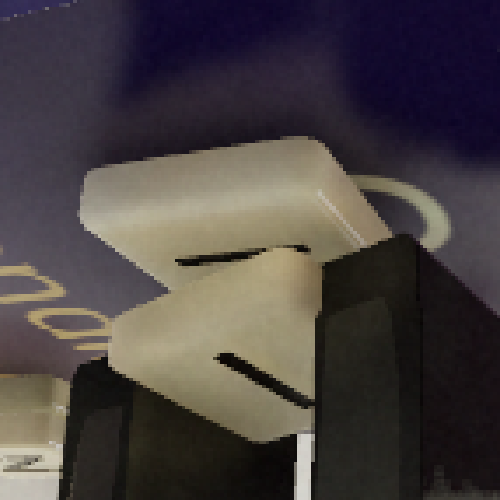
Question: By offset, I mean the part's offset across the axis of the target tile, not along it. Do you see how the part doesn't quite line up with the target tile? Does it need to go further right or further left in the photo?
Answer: It needs to go further left.
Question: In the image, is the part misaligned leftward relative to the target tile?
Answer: No
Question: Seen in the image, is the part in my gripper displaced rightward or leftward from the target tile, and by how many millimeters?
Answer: Rightward, 2.8 mm
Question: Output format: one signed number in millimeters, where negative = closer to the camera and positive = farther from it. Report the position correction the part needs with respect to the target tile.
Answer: -6.0
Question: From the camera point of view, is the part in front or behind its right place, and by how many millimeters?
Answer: Behind, 6.0 mm
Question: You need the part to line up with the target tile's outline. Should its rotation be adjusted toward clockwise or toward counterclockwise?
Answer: It should be adjusted toward clockwise.
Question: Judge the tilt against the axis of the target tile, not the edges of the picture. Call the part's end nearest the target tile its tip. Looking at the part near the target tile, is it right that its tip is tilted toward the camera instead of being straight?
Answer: No
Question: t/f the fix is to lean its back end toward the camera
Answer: false
